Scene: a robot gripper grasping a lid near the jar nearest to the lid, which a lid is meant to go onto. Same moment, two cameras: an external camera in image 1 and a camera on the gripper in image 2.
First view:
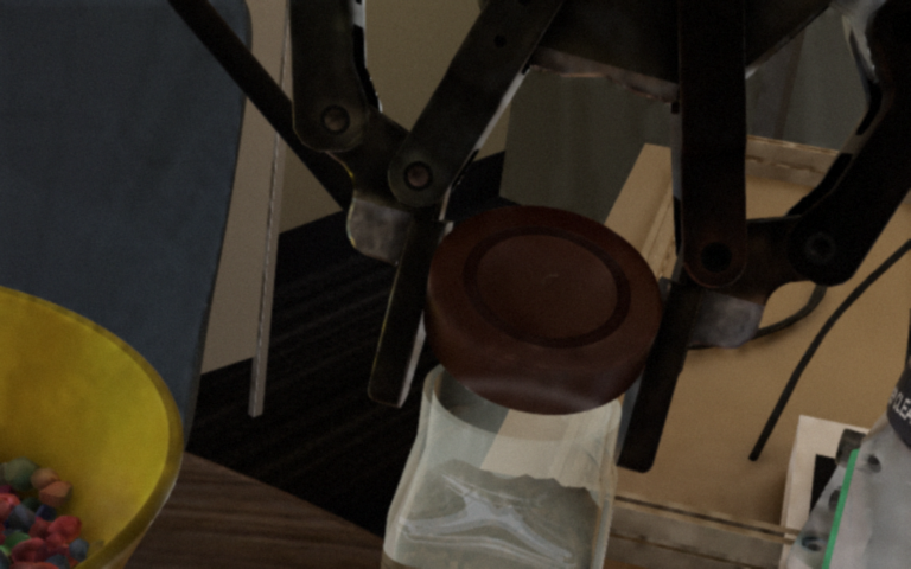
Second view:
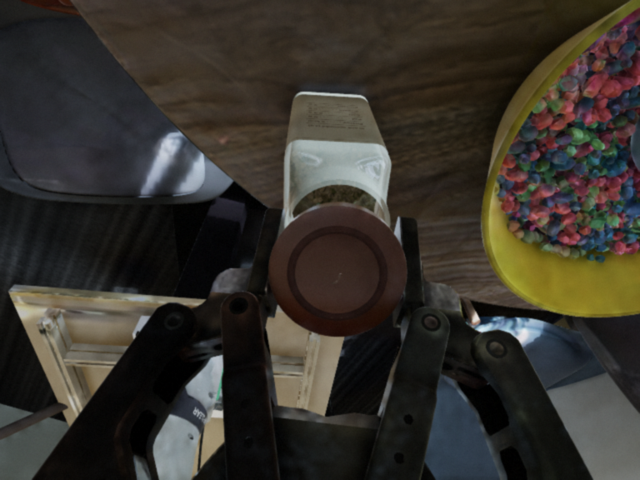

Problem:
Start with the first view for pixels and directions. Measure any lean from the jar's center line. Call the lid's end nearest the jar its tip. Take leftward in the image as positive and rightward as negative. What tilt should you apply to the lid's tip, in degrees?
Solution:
-4°
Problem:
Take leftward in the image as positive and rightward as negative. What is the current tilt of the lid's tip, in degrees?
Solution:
4°
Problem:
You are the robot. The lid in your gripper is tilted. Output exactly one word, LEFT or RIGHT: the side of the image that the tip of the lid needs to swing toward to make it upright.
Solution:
RIGHT
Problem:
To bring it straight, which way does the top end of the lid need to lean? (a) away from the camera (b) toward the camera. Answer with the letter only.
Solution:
a
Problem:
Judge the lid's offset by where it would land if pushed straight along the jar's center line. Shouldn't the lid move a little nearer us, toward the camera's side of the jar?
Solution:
Yes
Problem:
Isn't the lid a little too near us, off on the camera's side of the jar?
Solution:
No
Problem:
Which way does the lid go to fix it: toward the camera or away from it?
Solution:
Toward the camera, 8 mm.
